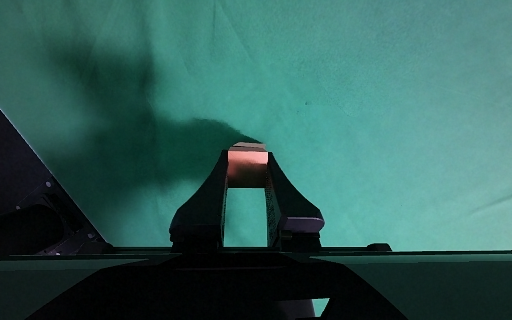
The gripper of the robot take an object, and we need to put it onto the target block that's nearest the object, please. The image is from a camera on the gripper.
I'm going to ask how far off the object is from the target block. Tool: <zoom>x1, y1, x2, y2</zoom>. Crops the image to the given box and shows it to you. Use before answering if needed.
<zoom>200, 120, 300, 220</zoom>
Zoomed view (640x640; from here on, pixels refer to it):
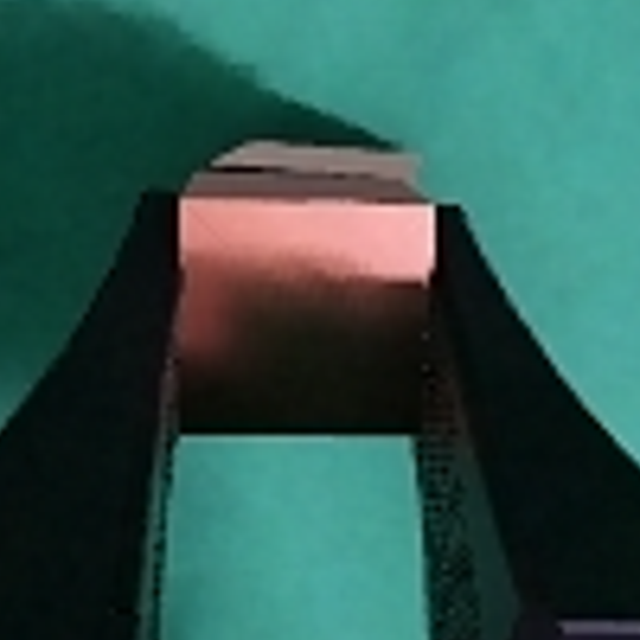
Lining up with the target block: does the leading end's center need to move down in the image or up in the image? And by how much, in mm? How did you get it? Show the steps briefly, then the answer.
Leading end at (295, 271), target block at (300, 265)
Gap along the axis ≈ 4.3 mm
Pushed straight on, it lands at (301, 265)
Its miss has a component of 0.1 px up in the image
Scale that way ≈ 6.3 px/mm
Offset = 0.1 / 6.3 = 0.0 mm
So: 0.0 mm
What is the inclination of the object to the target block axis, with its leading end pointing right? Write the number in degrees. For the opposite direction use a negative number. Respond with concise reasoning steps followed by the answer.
Leading end at (295, 271)
20 mm back along its center line: (301, 303)
If it were straight, that would be at (266, 307)
The difference has a component of 34.6 px right
At about 7.5 px/mm, that's 34.6 / 7.5 = 4.6 mm
Its back end leans asin(4.6 / 20) = 13° that way, so its leading end points left
So: -13
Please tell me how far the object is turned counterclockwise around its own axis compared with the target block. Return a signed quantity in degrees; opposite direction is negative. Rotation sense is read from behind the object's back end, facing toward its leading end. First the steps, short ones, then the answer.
Across its leading end, its midline runs from (192, 269) to (396, 273)
Matched to the target block, that would run from (192, 268) to (396, 275)
So it's rolled about 1° counterclockwise
So: 1
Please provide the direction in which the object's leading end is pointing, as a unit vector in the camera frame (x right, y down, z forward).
[-0.10, -0.19, 0.98]
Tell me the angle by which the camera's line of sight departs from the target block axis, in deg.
17
